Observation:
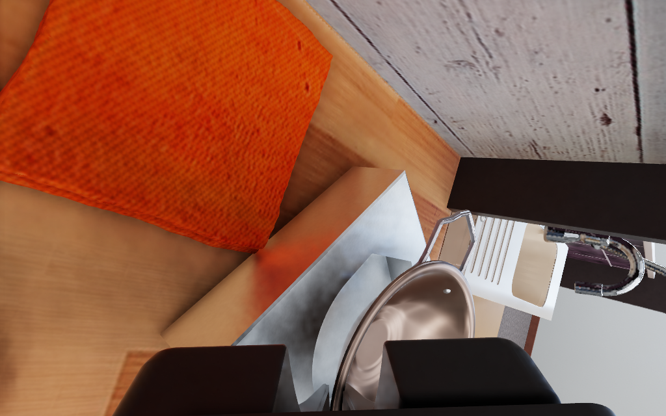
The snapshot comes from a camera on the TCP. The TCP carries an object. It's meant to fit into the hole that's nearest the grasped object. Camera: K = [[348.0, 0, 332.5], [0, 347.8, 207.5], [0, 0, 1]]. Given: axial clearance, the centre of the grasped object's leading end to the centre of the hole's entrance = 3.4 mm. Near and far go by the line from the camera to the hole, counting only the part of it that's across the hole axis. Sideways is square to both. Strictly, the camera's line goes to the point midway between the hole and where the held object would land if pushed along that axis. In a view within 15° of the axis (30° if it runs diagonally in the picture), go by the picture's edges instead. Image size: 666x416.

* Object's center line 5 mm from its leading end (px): (378, 348)
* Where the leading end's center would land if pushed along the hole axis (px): (366, 341)
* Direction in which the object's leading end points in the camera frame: [-0.64, -0.12, 0.75]

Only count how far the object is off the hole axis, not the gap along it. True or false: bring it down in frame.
False

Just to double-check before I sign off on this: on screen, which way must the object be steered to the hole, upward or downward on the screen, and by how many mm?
Upward, 3.9 mm

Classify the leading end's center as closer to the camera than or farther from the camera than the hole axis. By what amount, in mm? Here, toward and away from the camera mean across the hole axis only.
Closer, 4.0 mm
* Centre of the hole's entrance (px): (372, 336)
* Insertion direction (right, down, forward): [-0.69, -0.14, 0.71]
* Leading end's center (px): (371, 344)

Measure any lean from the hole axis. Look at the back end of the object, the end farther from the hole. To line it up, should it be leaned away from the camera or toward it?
Away

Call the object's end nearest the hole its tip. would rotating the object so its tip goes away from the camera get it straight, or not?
no
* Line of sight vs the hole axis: 57.4 degrees
